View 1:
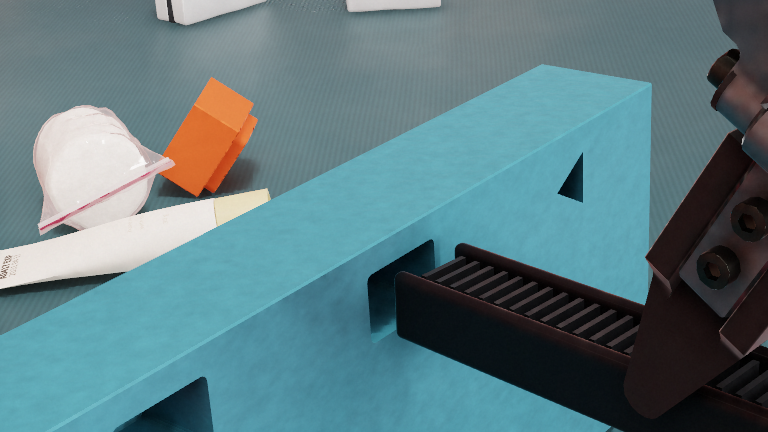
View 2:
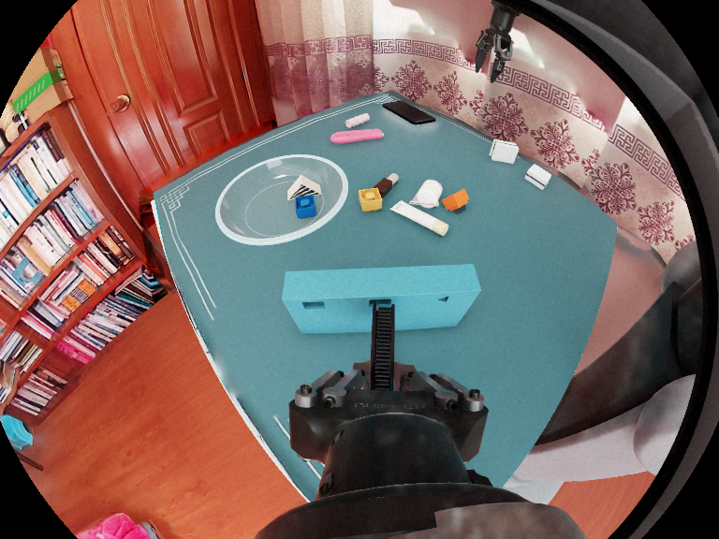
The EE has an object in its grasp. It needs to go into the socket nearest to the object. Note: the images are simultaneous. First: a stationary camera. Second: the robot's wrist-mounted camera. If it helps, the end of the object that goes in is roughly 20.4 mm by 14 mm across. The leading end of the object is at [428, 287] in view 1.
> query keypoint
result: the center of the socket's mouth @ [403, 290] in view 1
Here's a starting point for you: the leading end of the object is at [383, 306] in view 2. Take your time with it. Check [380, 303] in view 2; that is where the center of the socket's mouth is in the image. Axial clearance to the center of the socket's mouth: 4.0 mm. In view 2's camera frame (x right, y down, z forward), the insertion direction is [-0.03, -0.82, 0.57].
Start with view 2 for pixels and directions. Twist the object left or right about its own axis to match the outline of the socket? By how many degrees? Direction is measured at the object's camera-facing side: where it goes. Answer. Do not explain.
left, 1.3 degrees
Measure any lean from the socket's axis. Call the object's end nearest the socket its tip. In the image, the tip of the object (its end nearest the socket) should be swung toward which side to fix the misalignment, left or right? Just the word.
left
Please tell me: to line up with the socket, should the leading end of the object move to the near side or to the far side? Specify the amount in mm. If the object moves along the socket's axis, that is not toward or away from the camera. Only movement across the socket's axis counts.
far side, 0.1 mm
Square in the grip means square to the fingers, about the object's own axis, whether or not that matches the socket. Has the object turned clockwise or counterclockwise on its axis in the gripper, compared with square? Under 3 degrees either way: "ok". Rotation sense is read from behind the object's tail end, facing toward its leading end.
ok
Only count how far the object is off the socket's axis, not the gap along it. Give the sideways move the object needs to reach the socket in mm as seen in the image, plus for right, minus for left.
-3.0 mm
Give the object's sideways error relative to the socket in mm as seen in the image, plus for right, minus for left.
+3.0 mm
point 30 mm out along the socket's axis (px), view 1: [531, 329]
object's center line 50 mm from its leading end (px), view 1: [640, 369]
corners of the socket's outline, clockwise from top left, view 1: [366, 277], [433, 237], [436, 302], [371, 345]
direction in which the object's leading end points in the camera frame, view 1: [-0.71, -0.25, 0.66]
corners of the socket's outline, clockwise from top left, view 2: [369, 299], [391, 298], [390, 305], [369, 306]
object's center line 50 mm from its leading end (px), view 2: [381, 357]
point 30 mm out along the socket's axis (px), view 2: [382, 332]
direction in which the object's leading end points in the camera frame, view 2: [0.07, -0.83, 0.56]
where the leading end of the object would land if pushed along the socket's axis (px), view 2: [383, 302]
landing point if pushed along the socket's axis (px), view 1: [412, 283]
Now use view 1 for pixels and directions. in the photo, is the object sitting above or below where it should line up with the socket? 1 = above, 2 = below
1
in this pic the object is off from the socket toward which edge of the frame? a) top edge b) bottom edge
a
